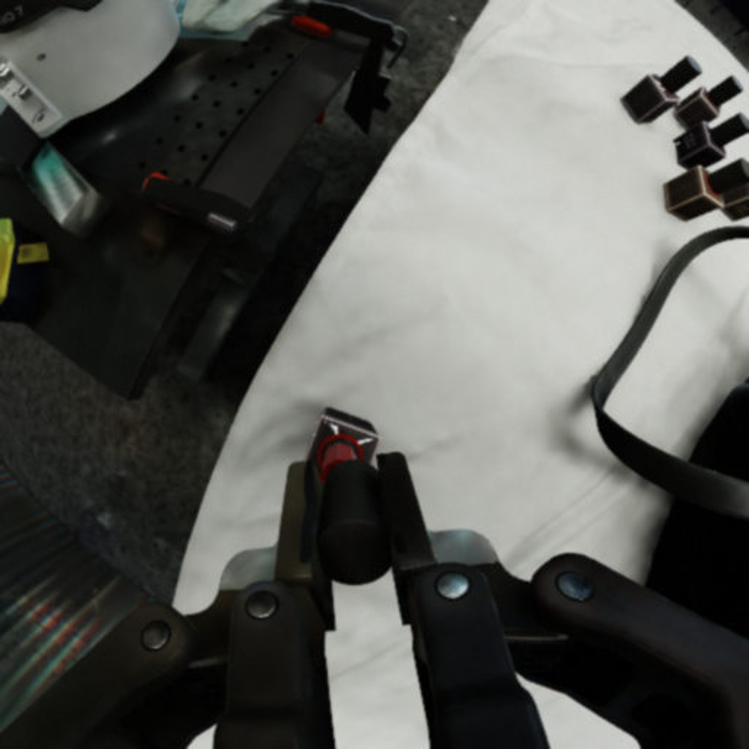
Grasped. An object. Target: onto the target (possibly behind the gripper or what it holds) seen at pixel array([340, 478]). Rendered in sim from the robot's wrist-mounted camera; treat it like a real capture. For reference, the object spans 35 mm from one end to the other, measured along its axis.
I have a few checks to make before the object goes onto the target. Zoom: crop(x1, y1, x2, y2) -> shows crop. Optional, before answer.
crop(290, 410, 440, 560)
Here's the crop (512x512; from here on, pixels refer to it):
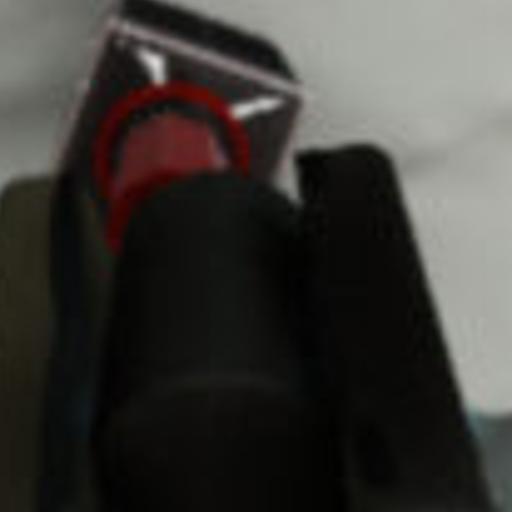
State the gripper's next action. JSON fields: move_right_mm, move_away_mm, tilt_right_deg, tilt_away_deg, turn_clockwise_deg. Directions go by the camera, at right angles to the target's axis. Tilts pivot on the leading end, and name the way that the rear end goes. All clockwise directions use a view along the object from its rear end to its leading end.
{"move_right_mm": -3.8, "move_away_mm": 1.1, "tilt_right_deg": 3, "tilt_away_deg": -7, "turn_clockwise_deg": 0}
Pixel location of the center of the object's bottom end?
[217, 260]
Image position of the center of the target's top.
[171, 232]
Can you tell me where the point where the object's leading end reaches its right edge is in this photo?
[317, 252]
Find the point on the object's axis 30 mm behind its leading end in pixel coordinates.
[219, 453]
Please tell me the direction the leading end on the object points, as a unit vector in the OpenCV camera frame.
[-0.06, -0.14, 0.99]
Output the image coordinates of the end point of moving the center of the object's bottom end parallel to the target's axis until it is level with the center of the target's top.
[210, 217]
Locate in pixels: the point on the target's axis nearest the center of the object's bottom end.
[174, 277]
